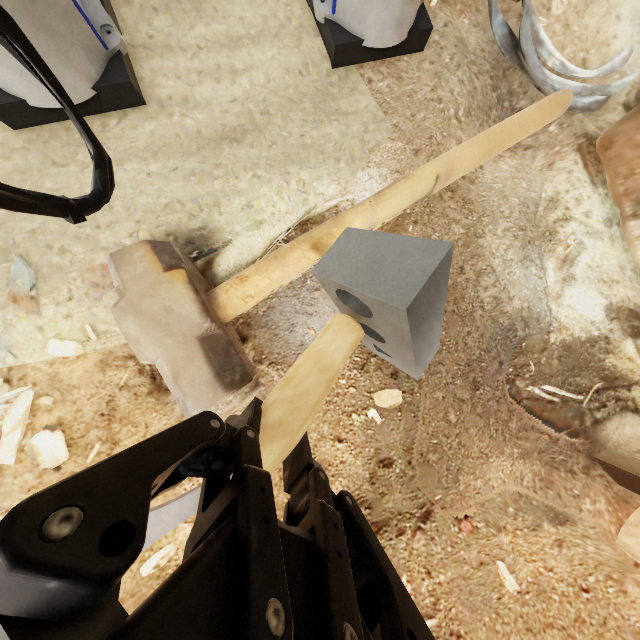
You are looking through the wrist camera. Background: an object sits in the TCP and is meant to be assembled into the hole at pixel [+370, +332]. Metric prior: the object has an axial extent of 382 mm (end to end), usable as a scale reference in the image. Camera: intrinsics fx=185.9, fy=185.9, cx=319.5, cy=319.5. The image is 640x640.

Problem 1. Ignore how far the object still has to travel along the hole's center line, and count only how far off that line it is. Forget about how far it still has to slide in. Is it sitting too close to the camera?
Yes
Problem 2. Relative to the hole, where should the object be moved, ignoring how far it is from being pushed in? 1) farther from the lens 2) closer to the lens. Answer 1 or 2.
1
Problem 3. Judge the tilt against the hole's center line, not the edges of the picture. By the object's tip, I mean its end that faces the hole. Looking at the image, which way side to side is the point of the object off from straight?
Left
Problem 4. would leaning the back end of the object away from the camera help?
yes
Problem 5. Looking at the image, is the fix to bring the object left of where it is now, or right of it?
The fix is to bring it right.
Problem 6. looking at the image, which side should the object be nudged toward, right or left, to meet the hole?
right
